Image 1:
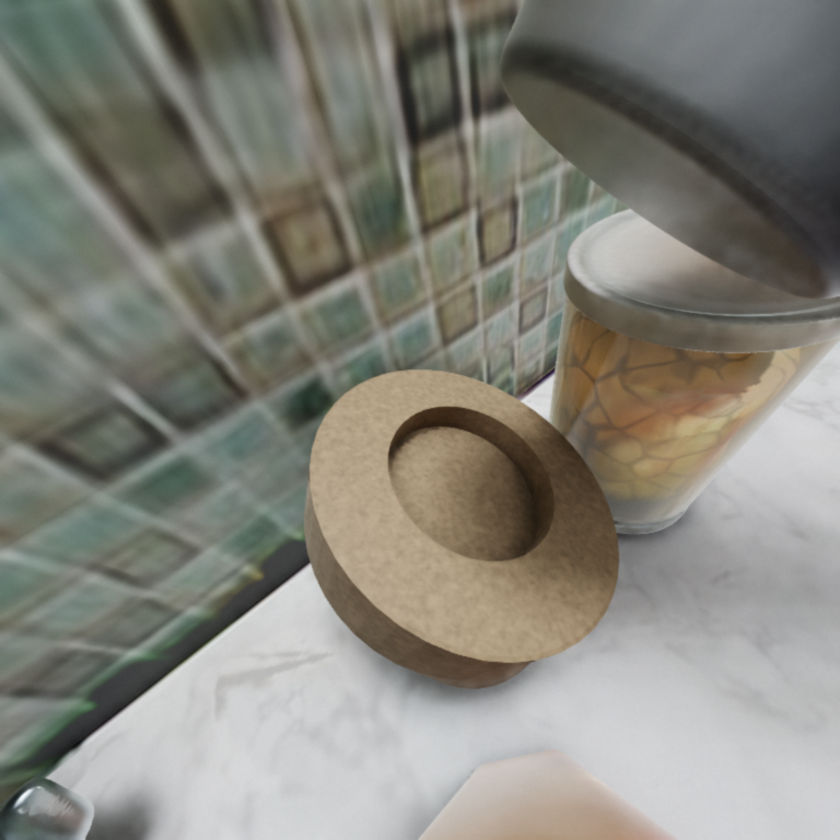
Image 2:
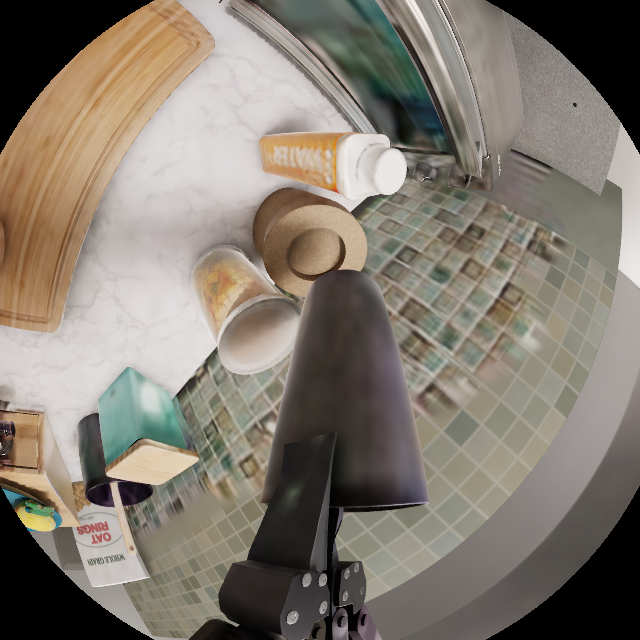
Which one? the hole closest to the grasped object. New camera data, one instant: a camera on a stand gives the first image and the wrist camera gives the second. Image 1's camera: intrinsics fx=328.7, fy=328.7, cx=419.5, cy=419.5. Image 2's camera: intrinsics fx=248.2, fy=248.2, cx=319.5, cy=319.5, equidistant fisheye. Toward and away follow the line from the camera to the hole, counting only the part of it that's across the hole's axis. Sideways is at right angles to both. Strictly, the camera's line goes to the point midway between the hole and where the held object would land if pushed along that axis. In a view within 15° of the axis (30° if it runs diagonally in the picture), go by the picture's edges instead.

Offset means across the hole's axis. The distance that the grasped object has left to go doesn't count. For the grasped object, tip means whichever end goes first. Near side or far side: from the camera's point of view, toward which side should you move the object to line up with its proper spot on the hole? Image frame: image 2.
Far side
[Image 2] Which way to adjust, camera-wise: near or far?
Far.
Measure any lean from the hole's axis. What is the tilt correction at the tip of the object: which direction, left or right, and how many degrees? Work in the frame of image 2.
Left, 11°
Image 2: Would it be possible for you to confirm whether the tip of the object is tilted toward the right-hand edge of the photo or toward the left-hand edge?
It is tilted toward the right-hand edge.
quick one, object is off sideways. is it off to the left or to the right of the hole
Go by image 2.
to the right
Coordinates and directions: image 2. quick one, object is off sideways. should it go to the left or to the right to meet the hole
to the left
